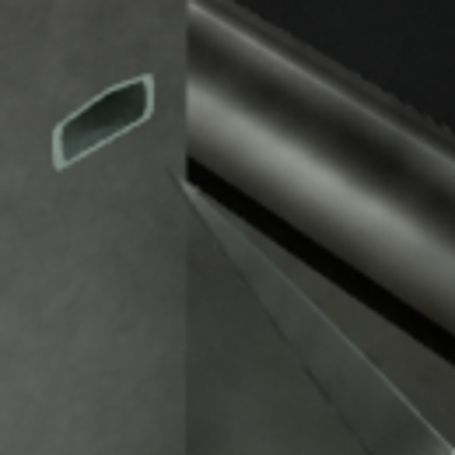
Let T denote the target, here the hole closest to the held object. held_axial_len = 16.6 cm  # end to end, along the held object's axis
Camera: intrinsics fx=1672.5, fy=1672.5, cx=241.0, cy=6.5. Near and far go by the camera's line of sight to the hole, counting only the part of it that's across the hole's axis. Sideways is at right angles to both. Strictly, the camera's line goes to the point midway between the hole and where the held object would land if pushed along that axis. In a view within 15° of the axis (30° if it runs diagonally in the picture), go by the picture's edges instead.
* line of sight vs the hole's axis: 54 degrees
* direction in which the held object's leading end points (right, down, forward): [-0.65, -0.68, 0.34]

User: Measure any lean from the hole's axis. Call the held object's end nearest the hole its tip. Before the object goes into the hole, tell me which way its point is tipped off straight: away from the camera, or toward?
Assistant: Toward

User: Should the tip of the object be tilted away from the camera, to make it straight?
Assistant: Yes
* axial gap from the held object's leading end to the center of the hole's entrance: 7.6 mm
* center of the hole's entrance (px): (104, 117)
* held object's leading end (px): (165, 167)

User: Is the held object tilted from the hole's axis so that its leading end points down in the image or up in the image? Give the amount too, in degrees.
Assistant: up, 11 degrees
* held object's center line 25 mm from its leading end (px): (378, 409)
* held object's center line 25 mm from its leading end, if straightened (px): (401, 343)
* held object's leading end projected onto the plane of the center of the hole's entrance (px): (102, 121)
